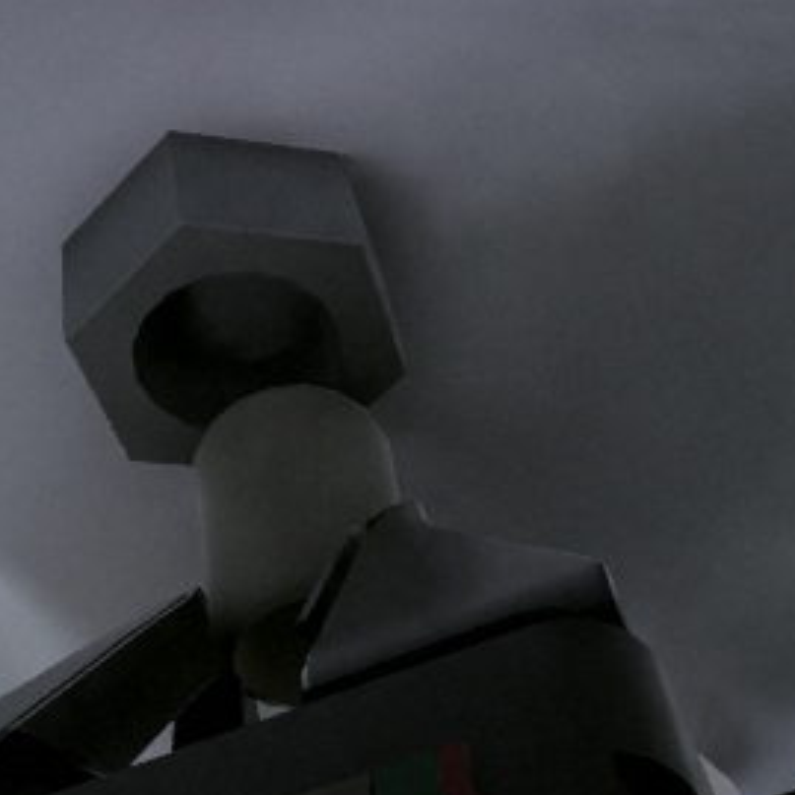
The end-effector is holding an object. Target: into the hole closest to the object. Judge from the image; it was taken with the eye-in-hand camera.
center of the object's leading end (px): (293, 452)
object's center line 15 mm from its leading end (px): (309, 541)
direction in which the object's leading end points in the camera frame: [-0.13, -0.65, 0.74]
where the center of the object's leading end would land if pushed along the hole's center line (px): (290, 437)
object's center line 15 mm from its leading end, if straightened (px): (309, 540)
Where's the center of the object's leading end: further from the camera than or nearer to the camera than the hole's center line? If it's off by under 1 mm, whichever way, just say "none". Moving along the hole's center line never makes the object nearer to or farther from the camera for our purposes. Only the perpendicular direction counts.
further
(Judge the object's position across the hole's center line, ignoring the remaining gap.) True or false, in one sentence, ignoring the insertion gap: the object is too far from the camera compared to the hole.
True, it is too far from the camera.
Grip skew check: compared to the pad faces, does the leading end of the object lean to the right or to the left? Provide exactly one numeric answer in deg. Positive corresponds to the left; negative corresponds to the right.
1
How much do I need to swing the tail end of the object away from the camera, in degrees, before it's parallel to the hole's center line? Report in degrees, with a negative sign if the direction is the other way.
-1
